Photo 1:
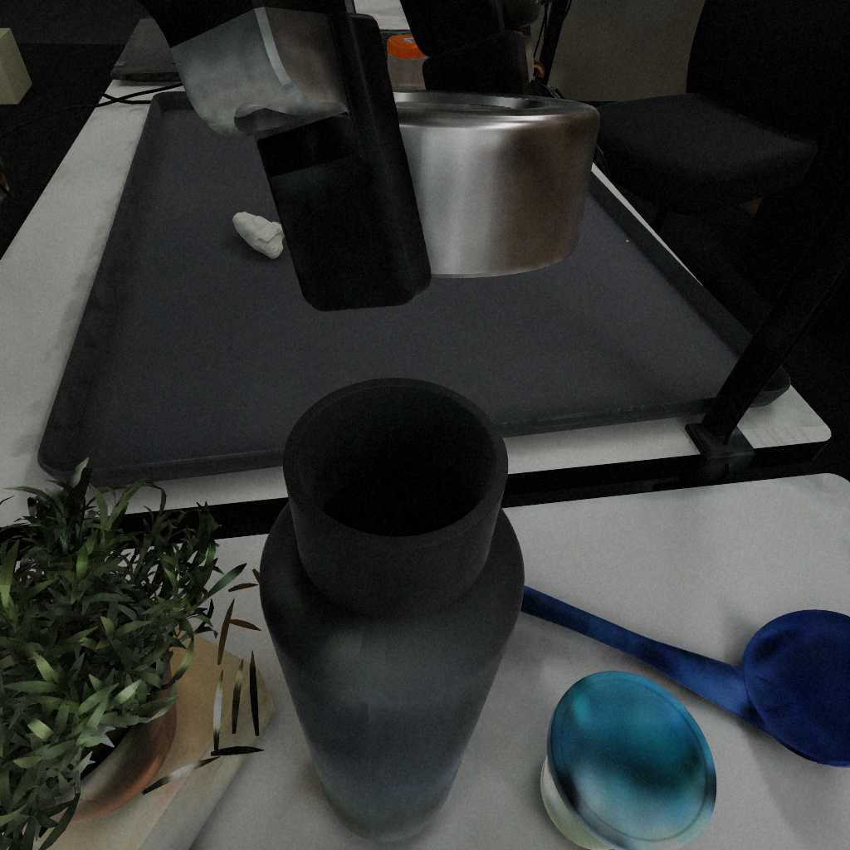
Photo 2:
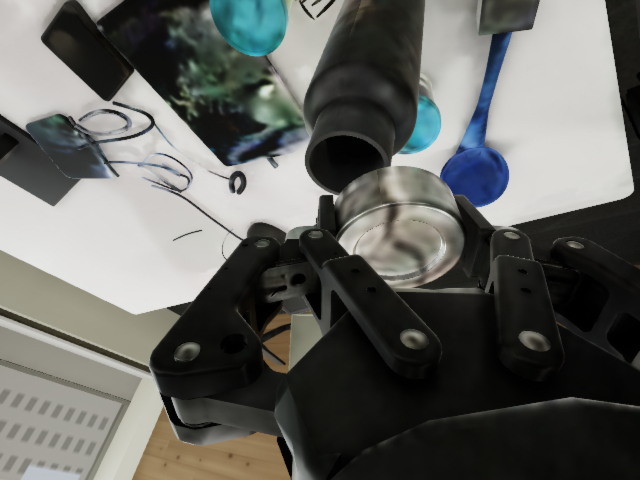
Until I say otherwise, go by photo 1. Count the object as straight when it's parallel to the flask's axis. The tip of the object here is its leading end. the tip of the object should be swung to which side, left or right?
left

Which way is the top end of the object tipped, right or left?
It's tipped left.

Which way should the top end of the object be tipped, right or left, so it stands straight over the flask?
It should be tipped right.

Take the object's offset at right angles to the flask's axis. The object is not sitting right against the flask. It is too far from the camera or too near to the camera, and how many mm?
Too far from the camera, by 27.1 mm.

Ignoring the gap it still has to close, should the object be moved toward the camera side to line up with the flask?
Yes

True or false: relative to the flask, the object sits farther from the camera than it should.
True

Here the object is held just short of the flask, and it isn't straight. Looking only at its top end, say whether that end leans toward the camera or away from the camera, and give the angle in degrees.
Away from the camera, 13°

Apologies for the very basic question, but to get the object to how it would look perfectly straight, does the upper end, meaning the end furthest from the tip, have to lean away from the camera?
No

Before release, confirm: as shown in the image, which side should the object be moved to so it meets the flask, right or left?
Left
